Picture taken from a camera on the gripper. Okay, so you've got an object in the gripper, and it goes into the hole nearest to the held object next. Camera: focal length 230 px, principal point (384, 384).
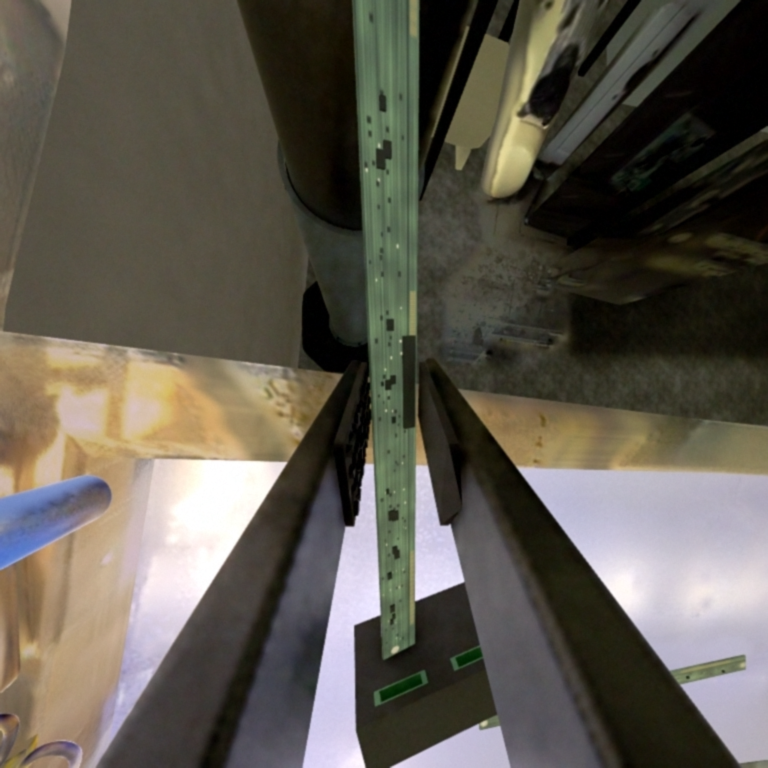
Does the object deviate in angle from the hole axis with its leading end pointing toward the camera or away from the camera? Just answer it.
Away

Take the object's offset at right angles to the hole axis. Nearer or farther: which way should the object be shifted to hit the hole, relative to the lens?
Nearer

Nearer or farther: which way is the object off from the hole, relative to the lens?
Farther

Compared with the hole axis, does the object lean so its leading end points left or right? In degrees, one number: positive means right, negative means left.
-8

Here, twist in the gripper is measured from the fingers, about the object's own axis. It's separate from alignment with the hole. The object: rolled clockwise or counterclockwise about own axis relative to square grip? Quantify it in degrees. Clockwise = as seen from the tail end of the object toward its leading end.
21 deg counterclockwise

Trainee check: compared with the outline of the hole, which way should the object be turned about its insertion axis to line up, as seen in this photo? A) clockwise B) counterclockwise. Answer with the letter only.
A

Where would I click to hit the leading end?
(398, 650)

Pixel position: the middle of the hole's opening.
(400, 687)

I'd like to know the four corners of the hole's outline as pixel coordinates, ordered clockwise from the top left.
(378, 691), (420, 673), (422, 683), (380, 702)

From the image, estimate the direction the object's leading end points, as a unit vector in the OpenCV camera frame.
[0.03, 0.97, 0.25]

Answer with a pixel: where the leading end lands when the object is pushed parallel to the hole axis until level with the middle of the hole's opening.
(400, 656)

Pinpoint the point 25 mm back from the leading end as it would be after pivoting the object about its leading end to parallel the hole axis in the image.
(388, 609)
